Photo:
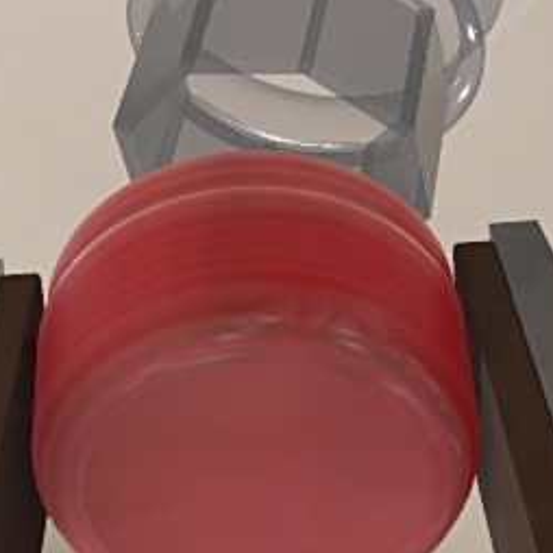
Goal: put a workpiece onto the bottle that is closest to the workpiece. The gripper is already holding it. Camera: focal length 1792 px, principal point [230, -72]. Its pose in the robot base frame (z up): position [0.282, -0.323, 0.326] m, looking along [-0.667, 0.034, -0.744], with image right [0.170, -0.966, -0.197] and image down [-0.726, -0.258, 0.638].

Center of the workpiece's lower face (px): [251, 311]
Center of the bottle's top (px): [271, 171]
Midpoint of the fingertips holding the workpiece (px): [253, 341]
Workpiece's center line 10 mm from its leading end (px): [254, 404]
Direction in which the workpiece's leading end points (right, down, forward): [-0.01, -0.49, 0.87]
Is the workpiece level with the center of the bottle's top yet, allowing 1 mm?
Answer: No
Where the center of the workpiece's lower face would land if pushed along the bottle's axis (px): [278, 194]
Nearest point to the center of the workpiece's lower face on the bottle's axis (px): [243, 287]
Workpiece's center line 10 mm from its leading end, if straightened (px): [225, 419]
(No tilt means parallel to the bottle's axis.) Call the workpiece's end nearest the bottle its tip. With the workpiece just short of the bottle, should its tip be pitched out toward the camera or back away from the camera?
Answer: Out toward the camera
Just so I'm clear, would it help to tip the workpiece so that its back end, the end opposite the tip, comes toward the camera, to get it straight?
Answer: No
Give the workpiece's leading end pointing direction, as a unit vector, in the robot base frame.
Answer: [-0.22, 0.17, -0.96]
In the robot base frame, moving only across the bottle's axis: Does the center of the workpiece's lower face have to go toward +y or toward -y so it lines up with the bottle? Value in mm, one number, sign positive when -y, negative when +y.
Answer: -1.1
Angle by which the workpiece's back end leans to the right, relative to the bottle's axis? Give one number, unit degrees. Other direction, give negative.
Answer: 10
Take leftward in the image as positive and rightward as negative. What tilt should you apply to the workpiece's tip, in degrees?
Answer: -10°
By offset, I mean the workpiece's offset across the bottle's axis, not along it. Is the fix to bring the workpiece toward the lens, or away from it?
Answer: Toward the lens, 2.6 mm.
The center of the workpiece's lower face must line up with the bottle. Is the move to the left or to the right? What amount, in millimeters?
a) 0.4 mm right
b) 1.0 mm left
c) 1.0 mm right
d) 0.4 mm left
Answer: b
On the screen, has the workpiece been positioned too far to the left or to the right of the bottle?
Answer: It has been positioned too far to the right.
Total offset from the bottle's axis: 2.8 mm
